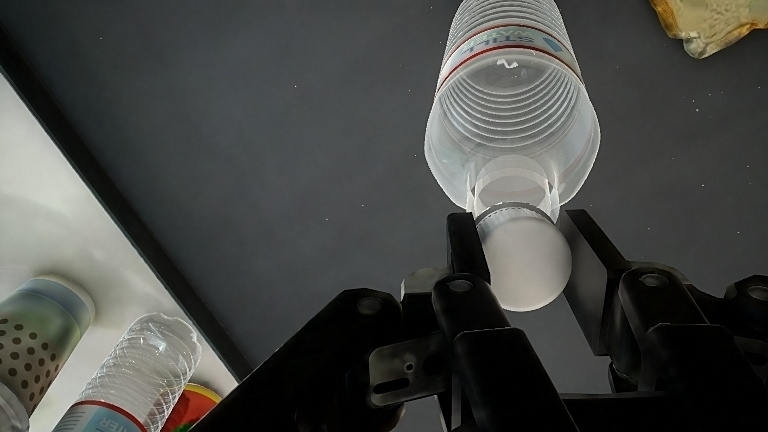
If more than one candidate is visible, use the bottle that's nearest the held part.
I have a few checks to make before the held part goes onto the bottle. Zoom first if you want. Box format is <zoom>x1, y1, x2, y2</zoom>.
<zoom>400, 110, 620, 330</zoom>
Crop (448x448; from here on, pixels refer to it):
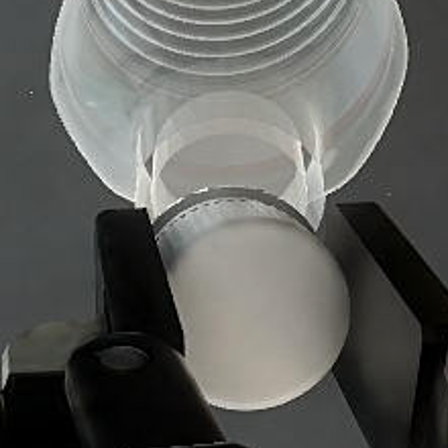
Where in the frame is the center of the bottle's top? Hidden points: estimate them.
(228, 201)
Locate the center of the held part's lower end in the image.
(226, 282)
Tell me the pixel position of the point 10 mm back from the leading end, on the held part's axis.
(240, 303)
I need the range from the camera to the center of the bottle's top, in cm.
18.6 cm
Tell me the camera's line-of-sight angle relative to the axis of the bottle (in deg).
31
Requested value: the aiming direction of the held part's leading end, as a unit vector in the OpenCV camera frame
[0.01, -0.21, 0.98]
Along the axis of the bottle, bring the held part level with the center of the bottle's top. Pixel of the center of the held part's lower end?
(224, 229)
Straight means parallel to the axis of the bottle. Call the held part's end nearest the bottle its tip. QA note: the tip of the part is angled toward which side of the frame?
Left
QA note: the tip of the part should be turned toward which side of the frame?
Right
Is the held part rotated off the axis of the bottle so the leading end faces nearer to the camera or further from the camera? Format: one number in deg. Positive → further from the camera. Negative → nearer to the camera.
+18
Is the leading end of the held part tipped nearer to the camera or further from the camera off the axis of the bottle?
Further
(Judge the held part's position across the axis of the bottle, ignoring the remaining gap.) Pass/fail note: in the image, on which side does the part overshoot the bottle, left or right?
Left
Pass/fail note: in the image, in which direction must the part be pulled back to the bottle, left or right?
Right
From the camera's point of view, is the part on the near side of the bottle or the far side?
The far side.
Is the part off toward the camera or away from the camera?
away from the camera
